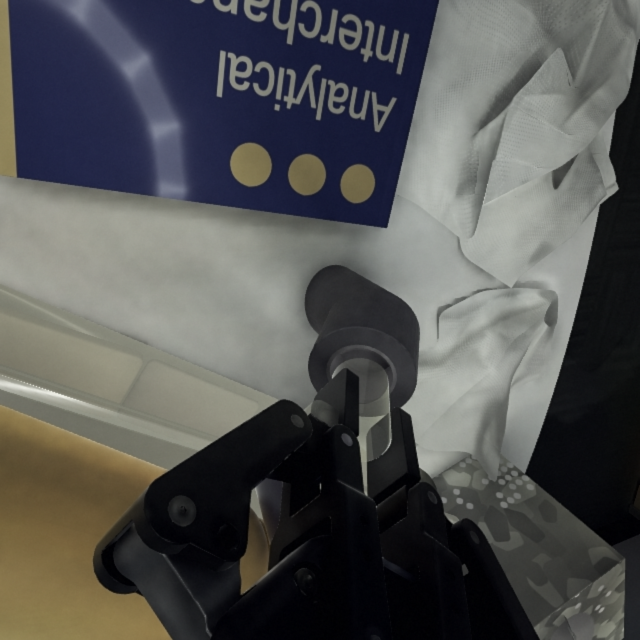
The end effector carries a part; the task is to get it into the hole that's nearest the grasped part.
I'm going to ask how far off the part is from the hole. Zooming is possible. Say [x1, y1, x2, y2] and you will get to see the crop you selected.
[290, 320, 440, 470]
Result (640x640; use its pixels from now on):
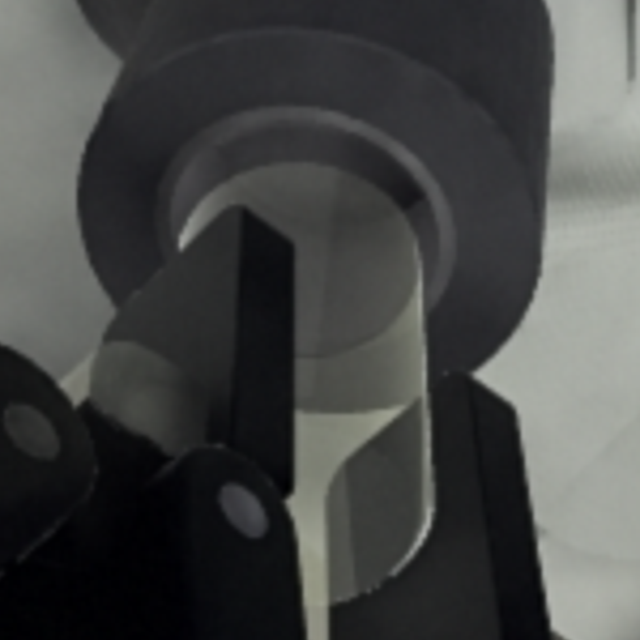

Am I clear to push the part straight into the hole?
Not yet. Swing the part's back end 7.7° left and 2.3° away from the camera, pivoting on its leading end. Then slide it straight in.

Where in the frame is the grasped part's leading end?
[298, 263]

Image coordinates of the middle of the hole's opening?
[302, 234]

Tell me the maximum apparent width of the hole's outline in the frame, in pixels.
273

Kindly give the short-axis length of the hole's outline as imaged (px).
218

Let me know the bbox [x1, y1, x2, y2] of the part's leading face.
[178, 163, 419, 358]

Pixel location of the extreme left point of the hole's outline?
[171, 200]

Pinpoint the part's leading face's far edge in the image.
[275, 356]

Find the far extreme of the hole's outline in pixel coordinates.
[277, 337]

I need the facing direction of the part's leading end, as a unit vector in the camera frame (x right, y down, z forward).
[0.09, -0.47, 0.88]

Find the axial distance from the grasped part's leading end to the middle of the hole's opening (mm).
4.8

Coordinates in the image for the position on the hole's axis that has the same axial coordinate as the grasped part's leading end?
[296, 260]

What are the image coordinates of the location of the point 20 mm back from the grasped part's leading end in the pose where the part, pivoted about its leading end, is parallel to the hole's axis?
[268, 382]

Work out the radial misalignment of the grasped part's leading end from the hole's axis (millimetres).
0.5
